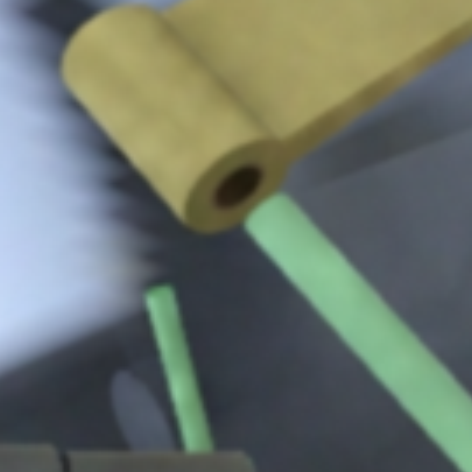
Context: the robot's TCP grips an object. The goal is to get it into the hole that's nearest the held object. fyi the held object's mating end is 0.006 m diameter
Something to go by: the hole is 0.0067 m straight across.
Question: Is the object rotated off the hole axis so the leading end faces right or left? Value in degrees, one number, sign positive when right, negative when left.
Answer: 0

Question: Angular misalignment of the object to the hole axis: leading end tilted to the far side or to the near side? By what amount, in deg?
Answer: 8° to the near side

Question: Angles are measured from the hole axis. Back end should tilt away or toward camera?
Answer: toward

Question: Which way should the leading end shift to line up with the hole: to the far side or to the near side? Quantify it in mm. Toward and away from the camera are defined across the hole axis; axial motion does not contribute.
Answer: 5.5 mm to the far side

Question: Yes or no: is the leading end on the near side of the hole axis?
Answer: yes

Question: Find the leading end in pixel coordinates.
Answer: (266, 211)

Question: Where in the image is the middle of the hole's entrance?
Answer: (238, 186)

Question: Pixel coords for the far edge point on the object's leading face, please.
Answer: (272, 218)

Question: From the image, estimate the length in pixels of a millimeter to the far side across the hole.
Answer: 4.3

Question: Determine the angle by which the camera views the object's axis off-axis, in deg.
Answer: 69

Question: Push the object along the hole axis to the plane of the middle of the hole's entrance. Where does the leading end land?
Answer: (224, 166)
